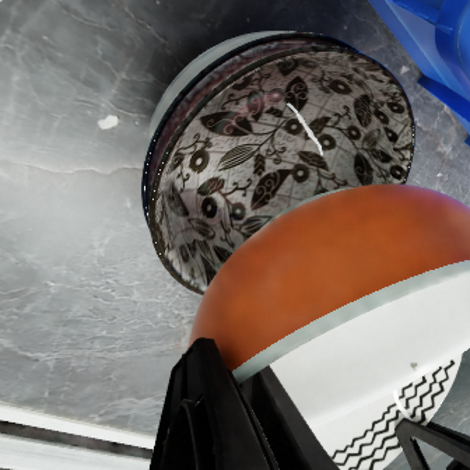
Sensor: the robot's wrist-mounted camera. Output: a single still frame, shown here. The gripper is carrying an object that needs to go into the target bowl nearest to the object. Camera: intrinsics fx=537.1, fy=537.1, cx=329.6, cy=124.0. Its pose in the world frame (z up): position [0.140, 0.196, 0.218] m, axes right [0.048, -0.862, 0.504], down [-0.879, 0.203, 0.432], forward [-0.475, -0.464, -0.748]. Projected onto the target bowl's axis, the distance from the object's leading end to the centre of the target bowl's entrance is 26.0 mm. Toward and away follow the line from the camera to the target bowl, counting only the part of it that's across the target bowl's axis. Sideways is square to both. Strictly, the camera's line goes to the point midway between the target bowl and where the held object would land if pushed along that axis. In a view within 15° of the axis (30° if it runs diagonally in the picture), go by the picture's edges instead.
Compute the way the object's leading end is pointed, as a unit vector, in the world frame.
[0.35, -0.08, -0.93]

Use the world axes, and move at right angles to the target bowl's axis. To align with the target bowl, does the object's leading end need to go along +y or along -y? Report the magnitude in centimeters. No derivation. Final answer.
-y, 0.62 cm

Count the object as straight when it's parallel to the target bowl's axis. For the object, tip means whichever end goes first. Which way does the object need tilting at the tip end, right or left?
Left

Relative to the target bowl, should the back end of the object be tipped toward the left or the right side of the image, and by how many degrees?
Toward the right side, 15.2 degrees

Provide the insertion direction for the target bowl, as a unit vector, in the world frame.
[0.00, 0.00, -1.00]

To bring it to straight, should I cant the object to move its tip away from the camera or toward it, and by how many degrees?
Tip away from the camera, 14.9°

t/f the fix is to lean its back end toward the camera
true

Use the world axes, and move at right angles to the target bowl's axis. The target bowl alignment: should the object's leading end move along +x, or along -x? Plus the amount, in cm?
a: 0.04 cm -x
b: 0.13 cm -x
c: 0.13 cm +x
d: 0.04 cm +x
c

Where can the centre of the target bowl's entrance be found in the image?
(299, 186)

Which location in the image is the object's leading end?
(317, 230)

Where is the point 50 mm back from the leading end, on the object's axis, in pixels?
(376, 366)

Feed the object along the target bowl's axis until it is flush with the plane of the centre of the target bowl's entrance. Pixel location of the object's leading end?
(285, 192)

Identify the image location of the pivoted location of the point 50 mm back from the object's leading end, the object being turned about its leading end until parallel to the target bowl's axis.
(400, 329)

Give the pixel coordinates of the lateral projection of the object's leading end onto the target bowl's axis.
(332, 222)
